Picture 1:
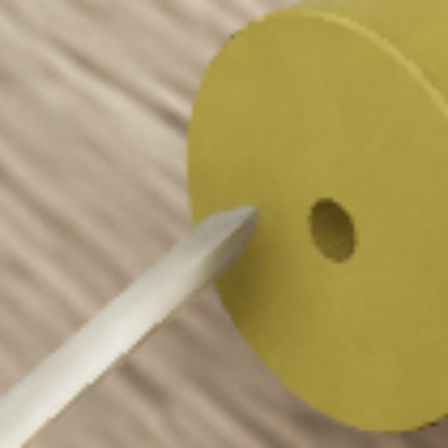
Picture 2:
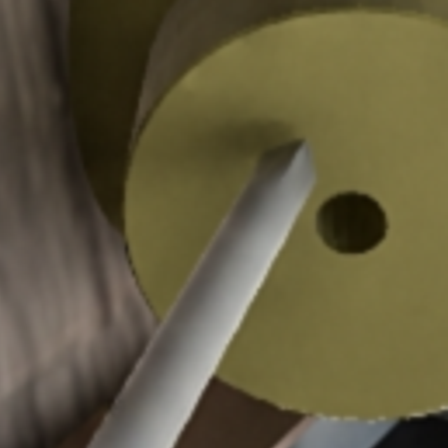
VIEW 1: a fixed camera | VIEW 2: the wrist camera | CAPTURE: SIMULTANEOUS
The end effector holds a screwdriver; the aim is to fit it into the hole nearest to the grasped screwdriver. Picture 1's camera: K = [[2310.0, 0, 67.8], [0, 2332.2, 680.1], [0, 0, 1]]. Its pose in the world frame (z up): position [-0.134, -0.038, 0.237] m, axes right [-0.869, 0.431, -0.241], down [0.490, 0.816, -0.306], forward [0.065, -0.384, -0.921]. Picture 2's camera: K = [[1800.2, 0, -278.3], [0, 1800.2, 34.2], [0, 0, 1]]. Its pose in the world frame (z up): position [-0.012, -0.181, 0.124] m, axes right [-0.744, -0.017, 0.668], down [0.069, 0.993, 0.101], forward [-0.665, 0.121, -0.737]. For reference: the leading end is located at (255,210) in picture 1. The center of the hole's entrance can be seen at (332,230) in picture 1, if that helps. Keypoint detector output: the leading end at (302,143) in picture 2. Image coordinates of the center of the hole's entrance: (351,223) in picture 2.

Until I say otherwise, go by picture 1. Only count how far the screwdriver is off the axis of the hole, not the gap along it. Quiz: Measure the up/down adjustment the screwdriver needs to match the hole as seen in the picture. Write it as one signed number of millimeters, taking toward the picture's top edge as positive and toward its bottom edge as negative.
-4.8 mm
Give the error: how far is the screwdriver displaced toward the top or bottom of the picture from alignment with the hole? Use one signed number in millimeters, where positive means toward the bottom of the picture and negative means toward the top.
-4.8 mm
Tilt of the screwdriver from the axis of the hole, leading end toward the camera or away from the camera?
Toward
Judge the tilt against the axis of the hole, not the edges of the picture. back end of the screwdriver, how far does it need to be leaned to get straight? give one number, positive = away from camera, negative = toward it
-9°
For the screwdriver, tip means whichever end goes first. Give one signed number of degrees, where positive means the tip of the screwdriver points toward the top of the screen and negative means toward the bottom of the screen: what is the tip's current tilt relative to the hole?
14
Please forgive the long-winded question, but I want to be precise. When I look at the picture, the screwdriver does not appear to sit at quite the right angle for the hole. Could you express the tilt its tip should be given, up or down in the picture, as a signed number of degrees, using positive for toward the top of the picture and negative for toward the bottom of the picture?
-14°
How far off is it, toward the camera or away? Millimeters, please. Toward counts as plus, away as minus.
-7.9 mm
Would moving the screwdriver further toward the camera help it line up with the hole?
Yes
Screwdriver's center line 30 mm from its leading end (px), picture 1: (38,401)
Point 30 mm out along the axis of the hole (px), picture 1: (94,345)
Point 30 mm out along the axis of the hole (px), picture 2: (362,387)
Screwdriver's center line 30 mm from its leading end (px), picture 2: (198,329)
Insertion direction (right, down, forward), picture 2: [0.29, -0.32, 0.90]
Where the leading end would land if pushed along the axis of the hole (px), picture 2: (302,139)
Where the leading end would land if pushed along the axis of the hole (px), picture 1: (263,206)
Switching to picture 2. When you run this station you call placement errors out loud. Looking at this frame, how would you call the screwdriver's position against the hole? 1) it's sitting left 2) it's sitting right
1
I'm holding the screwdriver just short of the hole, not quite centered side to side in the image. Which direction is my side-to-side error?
Leftward.
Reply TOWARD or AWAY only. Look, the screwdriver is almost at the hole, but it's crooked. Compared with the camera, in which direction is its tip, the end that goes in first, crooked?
TOWARD
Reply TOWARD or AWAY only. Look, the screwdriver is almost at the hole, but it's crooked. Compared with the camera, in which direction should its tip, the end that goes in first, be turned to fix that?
AWAY
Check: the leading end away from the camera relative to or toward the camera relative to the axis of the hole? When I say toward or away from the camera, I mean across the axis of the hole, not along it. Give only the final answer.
Toward
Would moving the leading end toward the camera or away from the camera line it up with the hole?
Away
